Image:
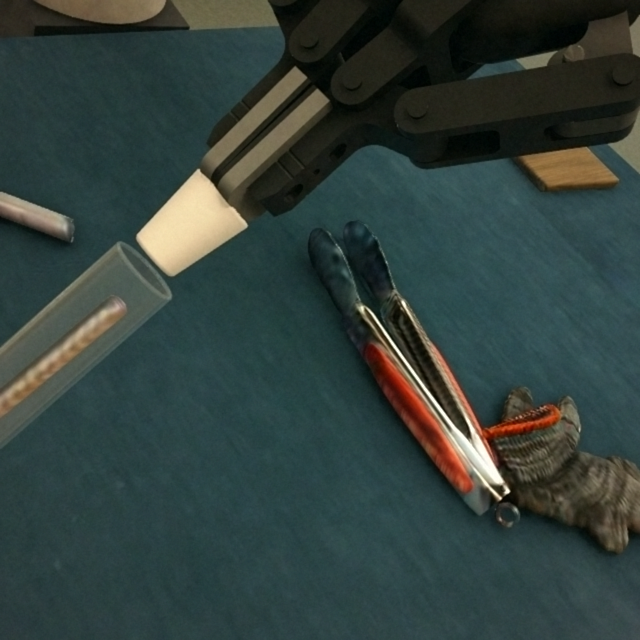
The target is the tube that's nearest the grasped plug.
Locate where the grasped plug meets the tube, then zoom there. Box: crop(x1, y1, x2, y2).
crop(60, 150, 240, 330)
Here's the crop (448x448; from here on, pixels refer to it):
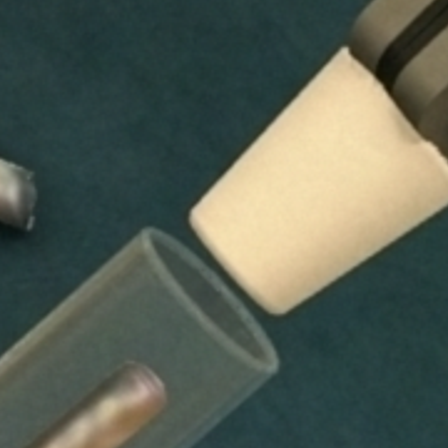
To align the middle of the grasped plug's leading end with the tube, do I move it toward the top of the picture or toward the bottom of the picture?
down
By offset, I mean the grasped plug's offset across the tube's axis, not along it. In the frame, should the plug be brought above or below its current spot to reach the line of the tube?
Below
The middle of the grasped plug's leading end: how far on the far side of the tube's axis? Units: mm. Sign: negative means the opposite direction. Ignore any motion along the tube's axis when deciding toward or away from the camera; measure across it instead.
5.6
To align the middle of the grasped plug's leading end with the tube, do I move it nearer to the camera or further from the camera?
nearer
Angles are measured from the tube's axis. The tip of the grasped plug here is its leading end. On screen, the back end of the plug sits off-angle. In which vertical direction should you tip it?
Up
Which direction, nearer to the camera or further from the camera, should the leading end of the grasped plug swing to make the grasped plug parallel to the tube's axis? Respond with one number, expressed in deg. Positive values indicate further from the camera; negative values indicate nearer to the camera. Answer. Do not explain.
4
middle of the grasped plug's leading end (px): (232, 266)
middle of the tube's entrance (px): (213, 298)
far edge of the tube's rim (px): (225, 287)
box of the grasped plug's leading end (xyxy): [185, 214, 278, 318]
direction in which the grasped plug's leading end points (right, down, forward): [-0.76, 0.65, 0.00]
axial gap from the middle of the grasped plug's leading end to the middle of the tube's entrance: 3.0 mm
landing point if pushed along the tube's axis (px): (213, 284)
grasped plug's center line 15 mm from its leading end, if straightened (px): (330, 178)
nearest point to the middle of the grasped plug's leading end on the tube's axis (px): (233, 280)
